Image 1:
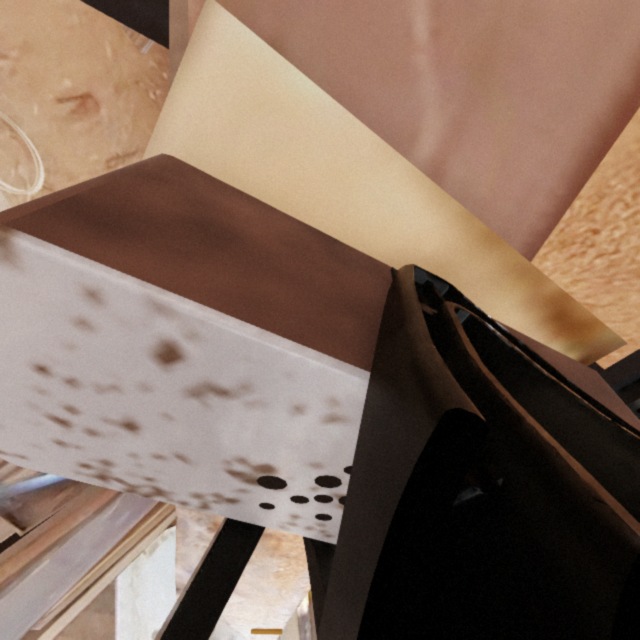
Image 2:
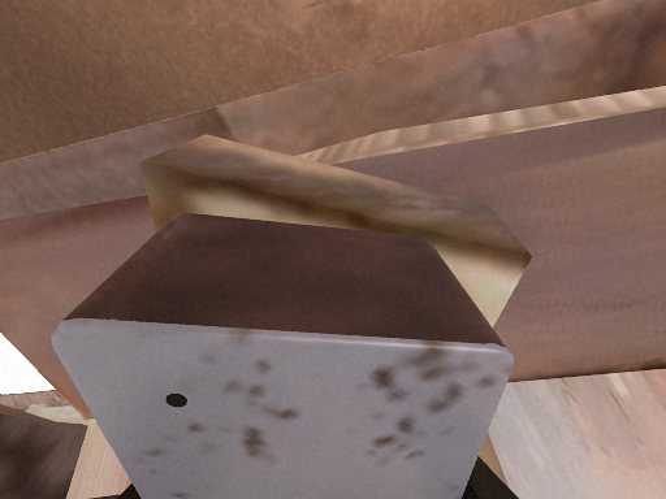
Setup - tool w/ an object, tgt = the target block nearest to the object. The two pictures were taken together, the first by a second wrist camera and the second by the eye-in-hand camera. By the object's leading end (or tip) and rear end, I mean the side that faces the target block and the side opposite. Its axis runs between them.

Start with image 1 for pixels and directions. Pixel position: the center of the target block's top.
(337,333)

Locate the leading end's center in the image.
(349,358)

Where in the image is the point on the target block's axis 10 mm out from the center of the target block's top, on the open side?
(336,352)

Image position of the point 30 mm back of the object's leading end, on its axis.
(350,462)

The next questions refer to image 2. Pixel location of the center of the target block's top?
(316,380)

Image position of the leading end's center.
(312,398)

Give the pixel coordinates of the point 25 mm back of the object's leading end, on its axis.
(311,487)

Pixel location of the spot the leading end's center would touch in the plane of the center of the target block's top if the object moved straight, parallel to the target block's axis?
(316,372)

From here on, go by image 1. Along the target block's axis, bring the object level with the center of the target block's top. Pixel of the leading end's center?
(349,339)

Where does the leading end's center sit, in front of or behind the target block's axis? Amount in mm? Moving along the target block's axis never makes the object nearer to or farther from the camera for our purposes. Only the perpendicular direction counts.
behind, 2.3 mm

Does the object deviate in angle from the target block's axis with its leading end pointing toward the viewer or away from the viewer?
toward

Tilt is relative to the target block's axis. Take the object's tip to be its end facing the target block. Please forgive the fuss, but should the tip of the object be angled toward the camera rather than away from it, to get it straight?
No

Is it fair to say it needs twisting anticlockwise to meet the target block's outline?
No

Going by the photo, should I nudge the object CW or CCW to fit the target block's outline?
Nudge it 7° CW.

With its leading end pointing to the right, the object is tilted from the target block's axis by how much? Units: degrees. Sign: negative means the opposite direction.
1

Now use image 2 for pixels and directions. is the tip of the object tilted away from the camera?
yes

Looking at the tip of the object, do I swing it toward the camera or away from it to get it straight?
Toward
